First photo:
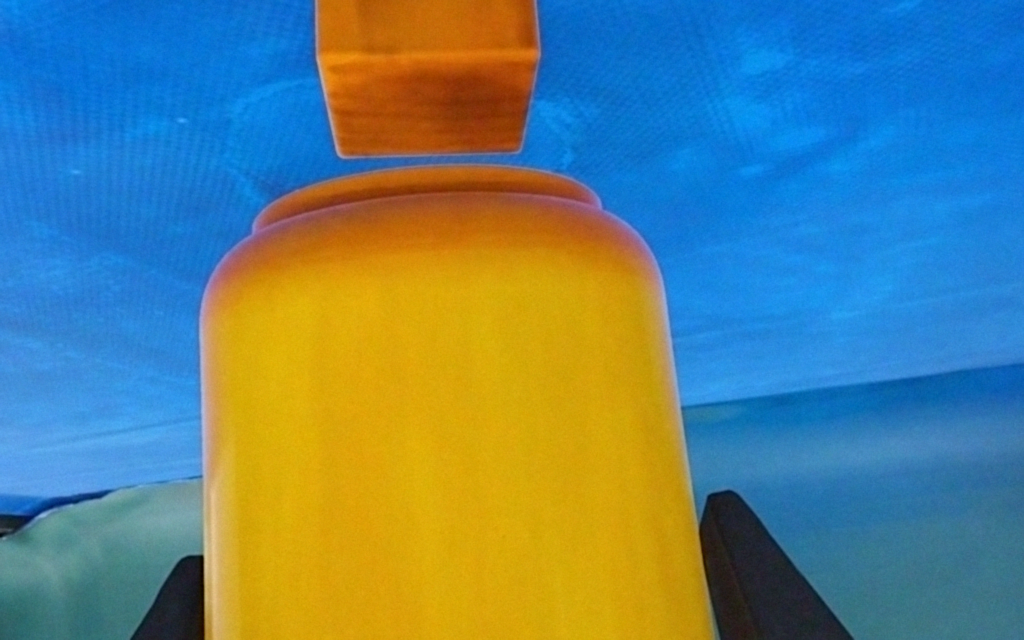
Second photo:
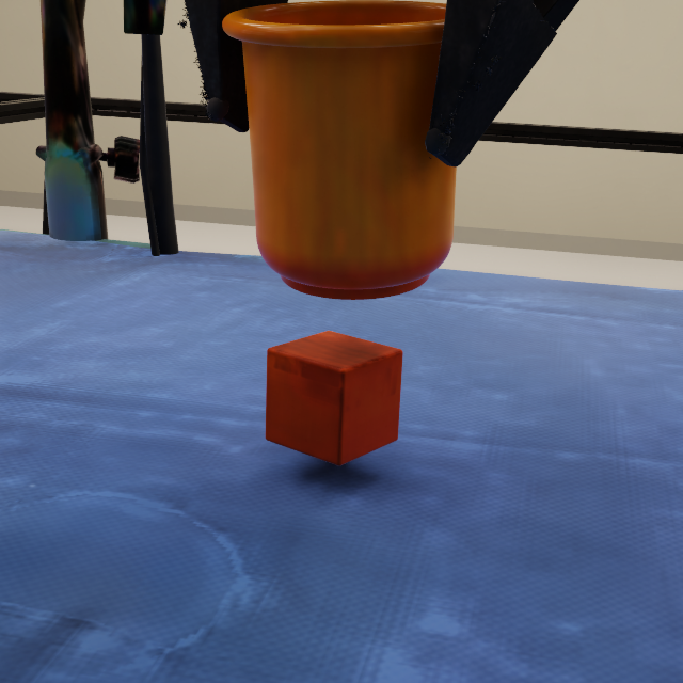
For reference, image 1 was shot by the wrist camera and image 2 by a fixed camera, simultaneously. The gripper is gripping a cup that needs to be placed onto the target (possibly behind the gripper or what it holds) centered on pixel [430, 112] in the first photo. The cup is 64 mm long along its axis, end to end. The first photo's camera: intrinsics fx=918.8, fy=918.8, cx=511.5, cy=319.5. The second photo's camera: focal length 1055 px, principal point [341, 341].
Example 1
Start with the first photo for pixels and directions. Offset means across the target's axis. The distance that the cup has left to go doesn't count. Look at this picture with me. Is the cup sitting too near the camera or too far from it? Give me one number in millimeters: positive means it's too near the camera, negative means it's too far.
+7.8 mm
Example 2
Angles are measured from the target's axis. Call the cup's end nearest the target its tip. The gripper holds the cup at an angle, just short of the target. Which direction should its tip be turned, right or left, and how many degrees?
Right, 2 degrees
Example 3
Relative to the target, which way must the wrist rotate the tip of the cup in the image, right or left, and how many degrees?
Right, 2 degrees
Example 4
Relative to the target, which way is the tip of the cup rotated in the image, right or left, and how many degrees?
Left, 2 degrees
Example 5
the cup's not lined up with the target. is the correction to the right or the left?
to the right
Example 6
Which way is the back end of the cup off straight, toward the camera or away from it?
Away from the camera, by 7°.
